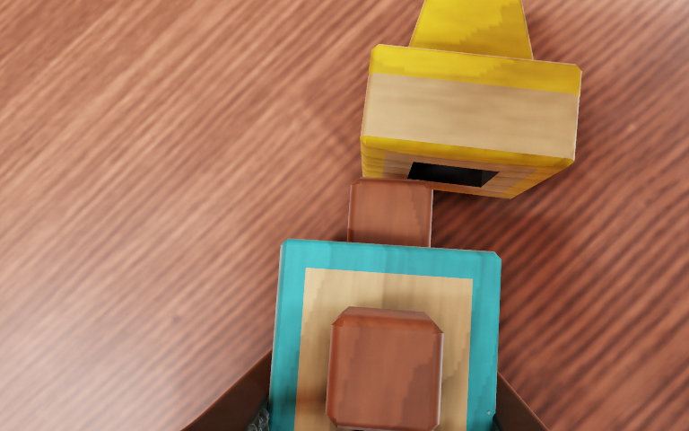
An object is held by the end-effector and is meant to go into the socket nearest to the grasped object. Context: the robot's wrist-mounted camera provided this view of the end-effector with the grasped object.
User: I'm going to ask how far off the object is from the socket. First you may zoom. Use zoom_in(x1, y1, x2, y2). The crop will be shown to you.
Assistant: zoom_in(269, 11, 689, 431)
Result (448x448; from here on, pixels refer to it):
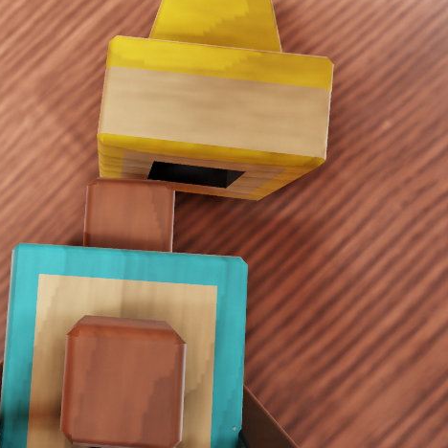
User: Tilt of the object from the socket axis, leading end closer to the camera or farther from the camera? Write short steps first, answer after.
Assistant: Leading end at (130, 184)
30 mm back along its center line: (119, 371)
If it were straight, that would be at (107, 371)
The difference has a component of 1.1 px farther from the camera
At about 1.02 px/mm, that's 1.1 / 1.02 = 1.1 mm
Its rear end leans asin(1.1 / 30) = 2° that way, so its leading end points closer to the camera
Answer: Closer
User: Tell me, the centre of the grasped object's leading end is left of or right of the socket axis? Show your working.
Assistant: Leading end at (130, 184), socket at (192, 175)
Gap along the axis ≈ 2.9 mm
Pushed straight in, it lands at (132, 167)
Its miss has a component of 60.7 px left
Scale that way ≈ 6.14 px/mm
Offset = 60.7 / 6.14 = 9.9 mm
Answer: Left
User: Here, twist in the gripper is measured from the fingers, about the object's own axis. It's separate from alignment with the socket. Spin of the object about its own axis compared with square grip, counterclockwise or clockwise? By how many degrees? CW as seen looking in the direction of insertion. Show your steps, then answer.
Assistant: Across its leading end, its midline runs from (89, 181) to (171, 186)
Square in the fingers, that would run from (89, 182) to (172, 186)
So it's rolled about 1° clockwise
Answer: Clockwise, 1°
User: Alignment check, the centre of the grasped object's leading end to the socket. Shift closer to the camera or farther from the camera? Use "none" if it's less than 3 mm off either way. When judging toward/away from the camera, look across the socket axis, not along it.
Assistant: none
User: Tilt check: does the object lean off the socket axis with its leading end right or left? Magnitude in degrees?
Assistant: Left, 3°
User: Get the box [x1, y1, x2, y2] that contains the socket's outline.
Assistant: [146, 161, 246, 188]
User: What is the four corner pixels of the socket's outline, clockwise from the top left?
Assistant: (153, 161), (246, 172), (226, 188), (146, 179)
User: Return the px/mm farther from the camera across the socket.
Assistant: 1.4
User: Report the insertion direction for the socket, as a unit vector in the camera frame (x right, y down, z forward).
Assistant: [0.13, -0.98, 0.12]
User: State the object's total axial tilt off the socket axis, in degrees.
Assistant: 4°
